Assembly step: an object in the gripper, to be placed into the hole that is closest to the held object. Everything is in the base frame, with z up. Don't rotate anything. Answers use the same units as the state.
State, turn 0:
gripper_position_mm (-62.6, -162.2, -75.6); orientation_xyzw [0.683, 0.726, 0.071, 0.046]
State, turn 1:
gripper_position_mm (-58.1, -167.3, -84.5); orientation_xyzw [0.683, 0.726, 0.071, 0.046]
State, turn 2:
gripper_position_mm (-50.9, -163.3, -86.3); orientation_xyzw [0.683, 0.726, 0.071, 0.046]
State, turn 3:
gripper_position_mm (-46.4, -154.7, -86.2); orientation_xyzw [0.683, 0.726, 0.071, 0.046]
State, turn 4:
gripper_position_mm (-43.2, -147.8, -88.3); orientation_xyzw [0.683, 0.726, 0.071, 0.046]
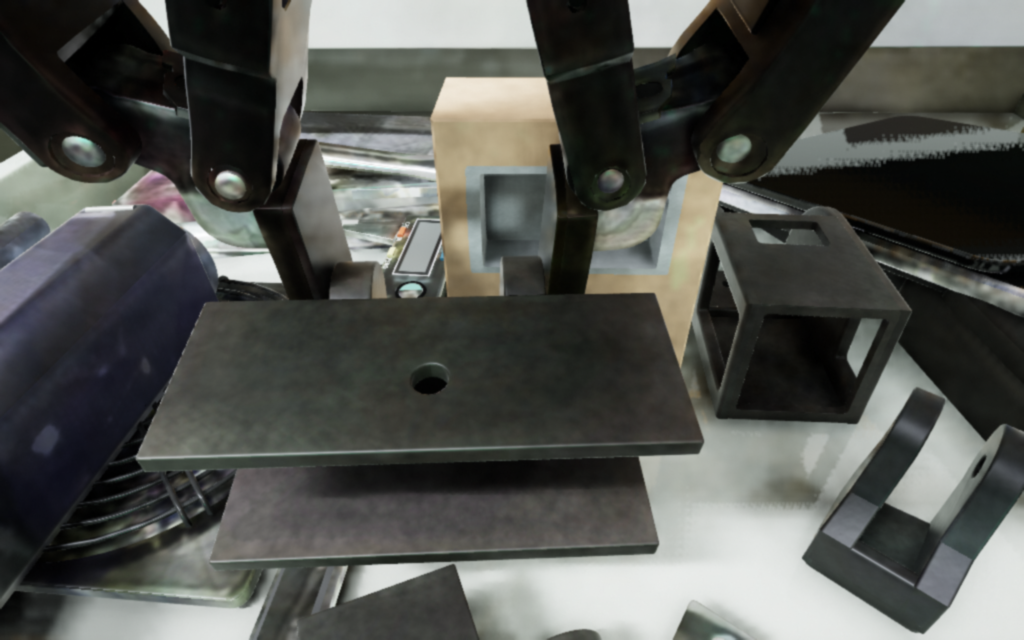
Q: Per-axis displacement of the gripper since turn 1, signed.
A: (14.9, 19.5, -3.8)
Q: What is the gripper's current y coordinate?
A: -147.8 mm
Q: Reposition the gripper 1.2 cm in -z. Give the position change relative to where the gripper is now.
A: (0.0, 0.0, -12.0)
